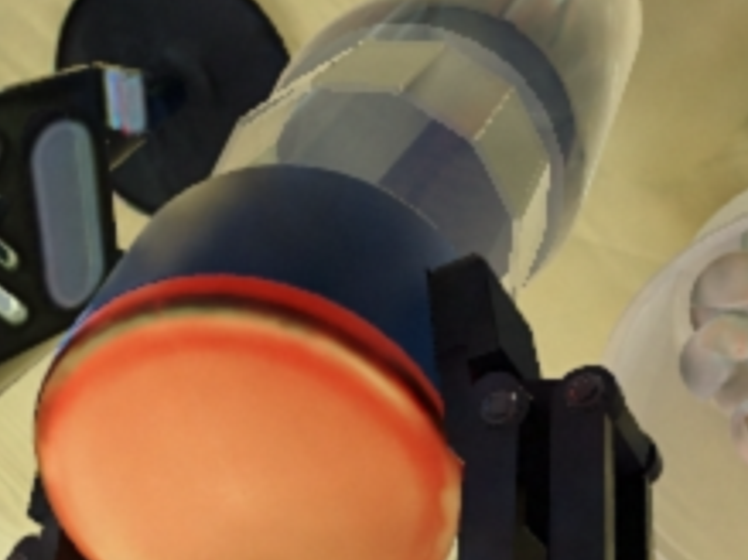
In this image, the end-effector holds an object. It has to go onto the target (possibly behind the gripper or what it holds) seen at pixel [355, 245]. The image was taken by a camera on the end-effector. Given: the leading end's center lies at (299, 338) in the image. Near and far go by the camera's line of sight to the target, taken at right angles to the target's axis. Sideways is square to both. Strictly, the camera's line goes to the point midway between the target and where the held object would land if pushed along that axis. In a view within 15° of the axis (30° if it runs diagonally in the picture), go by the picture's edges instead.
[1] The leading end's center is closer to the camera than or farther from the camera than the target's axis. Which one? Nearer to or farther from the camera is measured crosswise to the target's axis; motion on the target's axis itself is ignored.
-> Farther
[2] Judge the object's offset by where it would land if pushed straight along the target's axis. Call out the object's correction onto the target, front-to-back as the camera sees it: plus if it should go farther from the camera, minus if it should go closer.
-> -14.3 mm
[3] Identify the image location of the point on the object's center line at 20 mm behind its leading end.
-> (272, 405)
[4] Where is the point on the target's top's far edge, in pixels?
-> (272, 352)
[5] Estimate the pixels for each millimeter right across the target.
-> 5.9
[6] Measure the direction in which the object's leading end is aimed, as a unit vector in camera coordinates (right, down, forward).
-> [0.20, -0.51, 0.84]
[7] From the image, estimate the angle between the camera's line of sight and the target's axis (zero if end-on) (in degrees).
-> 28
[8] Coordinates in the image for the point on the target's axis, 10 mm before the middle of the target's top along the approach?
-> (336, 268)
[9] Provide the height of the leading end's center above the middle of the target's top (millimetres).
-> 11.3
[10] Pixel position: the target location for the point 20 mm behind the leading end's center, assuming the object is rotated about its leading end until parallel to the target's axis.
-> (254, 397)
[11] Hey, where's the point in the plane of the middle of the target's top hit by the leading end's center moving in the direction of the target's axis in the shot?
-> (321, 310)
